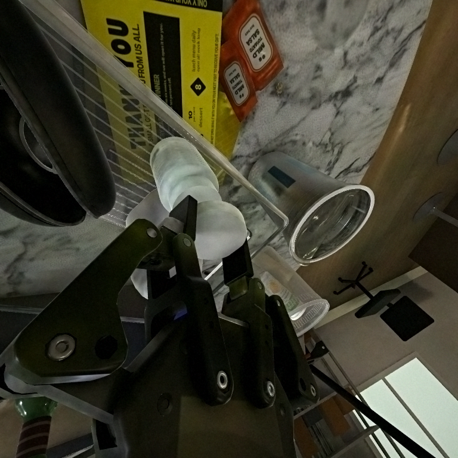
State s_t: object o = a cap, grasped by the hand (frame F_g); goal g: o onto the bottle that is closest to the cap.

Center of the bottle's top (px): (198, 208)
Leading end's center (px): (212, 227)
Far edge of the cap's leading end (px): (222, 247)
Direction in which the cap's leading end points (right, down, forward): [-0.13, -0.66, 0.74]
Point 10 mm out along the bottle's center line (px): (202, 215)
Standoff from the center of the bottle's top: 25.9 mm
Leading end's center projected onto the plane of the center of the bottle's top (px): (201, 207)
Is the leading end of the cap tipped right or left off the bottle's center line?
Right
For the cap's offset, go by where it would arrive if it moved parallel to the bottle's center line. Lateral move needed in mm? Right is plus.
-2.7 mm
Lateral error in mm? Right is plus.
2.7 mm
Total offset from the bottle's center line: 2.7 mm
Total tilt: 15 degrees
